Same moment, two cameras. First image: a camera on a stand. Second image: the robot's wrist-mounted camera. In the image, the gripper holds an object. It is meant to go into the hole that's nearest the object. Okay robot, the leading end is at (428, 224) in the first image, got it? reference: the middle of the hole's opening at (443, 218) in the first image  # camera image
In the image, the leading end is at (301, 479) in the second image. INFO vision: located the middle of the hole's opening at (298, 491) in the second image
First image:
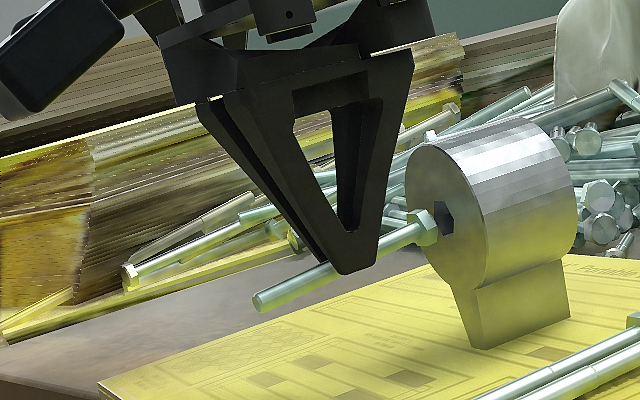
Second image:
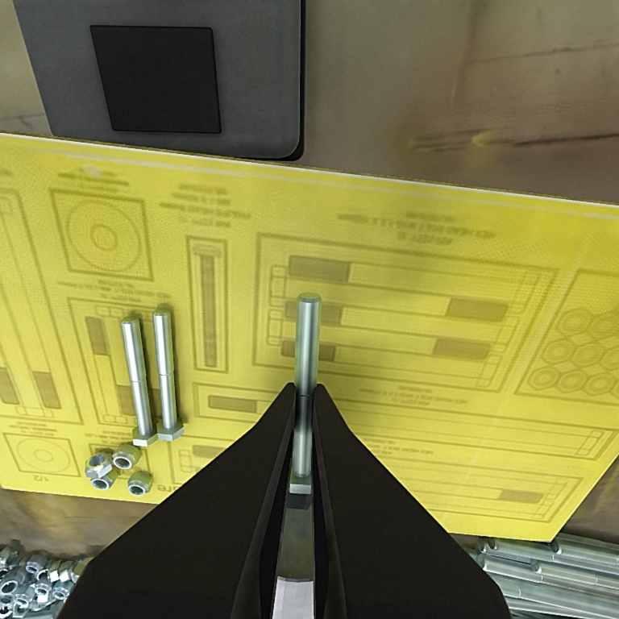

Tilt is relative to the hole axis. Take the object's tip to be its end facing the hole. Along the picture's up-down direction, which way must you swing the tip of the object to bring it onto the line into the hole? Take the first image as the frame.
Downward

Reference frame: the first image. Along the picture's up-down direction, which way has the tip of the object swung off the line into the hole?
Upward

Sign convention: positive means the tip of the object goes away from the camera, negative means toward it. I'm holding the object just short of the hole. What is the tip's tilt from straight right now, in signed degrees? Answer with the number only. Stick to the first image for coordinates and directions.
2

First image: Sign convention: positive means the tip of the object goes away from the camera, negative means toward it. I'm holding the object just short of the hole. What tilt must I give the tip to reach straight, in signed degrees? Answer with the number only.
-2
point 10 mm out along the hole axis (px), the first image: (421, 226)
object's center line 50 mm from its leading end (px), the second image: (306, 368)
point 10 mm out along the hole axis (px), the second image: (300, 474)
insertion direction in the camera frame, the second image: [-0.09, 0.89, 0.44]
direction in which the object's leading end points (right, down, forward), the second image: [-0.04, 0.93, 0.37]
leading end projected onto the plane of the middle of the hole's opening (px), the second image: (299, 490)
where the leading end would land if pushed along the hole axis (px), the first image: (443, 219)
